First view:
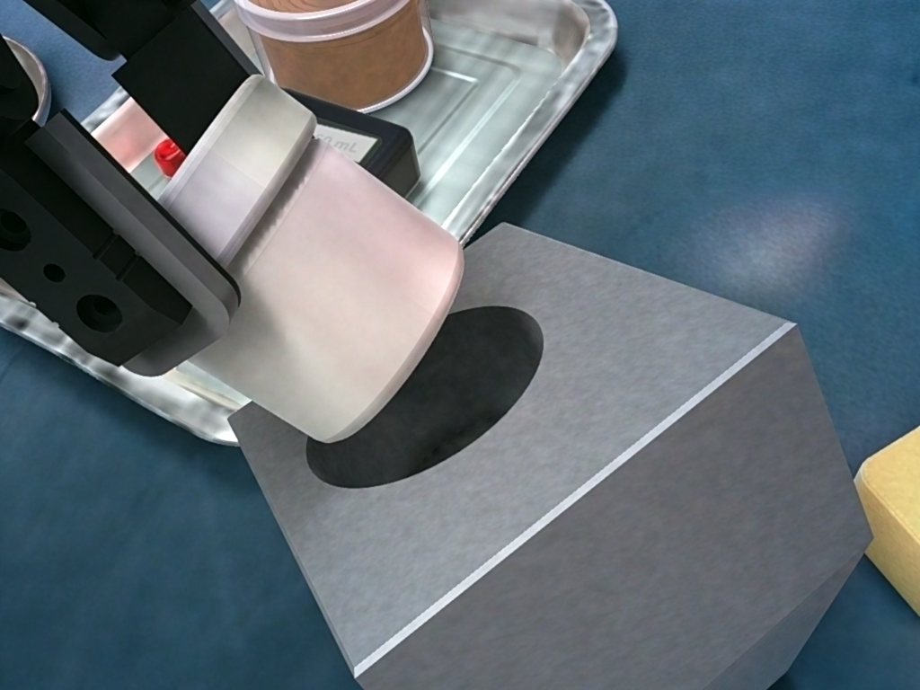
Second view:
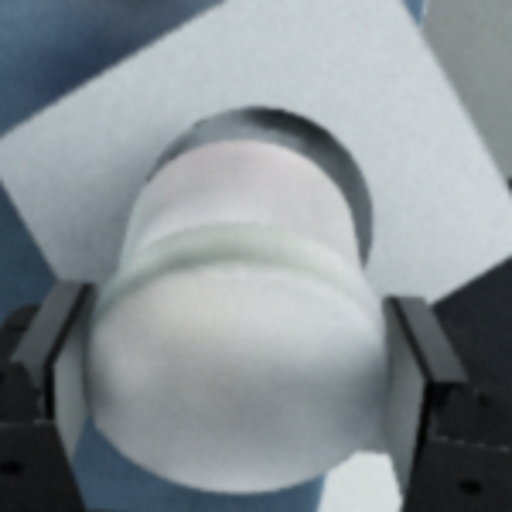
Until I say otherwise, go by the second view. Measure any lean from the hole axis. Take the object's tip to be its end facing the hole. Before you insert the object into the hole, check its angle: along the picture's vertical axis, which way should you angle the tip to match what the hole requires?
Down
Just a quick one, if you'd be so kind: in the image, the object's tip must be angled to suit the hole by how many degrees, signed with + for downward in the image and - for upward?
+24°
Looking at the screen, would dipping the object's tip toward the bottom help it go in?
Yes
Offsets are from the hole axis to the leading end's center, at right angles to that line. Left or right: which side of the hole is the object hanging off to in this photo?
left
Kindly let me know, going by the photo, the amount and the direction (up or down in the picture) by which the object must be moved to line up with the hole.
Up, 1 mm
